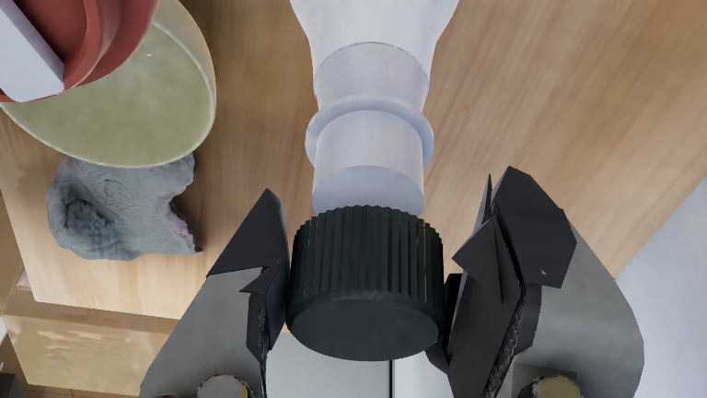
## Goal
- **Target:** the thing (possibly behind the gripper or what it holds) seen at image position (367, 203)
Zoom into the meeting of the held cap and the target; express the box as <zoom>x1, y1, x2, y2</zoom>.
<zoom>230, 20, 580, 370</zoom>
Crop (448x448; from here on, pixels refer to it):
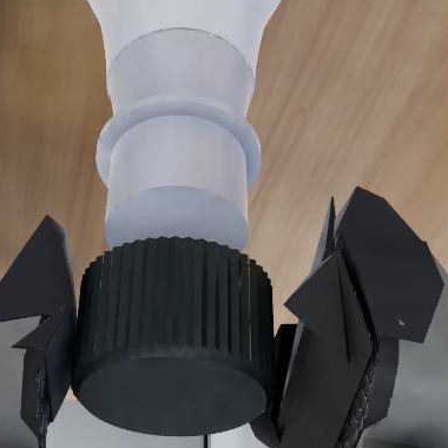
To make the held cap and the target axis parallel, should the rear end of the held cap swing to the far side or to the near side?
near side
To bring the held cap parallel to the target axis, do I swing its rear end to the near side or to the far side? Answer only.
near side
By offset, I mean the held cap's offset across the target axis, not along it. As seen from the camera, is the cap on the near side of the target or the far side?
near
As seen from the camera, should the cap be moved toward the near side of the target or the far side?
far
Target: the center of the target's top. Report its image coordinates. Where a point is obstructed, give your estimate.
(176, 234)
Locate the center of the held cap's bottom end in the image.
(176, 290)
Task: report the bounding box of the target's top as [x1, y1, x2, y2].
[104, 185, 248, 277]
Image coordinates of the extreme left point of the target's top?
(104, 232)
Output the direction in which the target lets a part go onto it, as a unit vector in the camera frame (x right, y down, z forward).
[0.04, -0.77, 0.64]
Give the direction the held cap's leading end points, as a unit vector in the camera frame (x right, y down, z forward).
[0.04, -0.81, 0.58]
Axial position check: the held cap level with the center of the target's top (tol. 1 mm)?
no
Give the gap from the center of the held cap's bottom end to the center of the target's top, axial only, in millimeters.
16.2 mm
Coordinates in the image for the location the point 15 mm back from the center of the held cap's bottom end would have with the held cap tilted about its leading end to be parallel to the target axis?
(174, 369)
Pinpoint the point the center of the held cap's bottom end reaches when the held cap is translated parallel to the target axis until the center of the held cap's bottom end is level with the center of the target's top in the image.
(178, 215)
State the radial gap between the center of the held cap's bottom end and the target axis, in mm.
5.1 mm
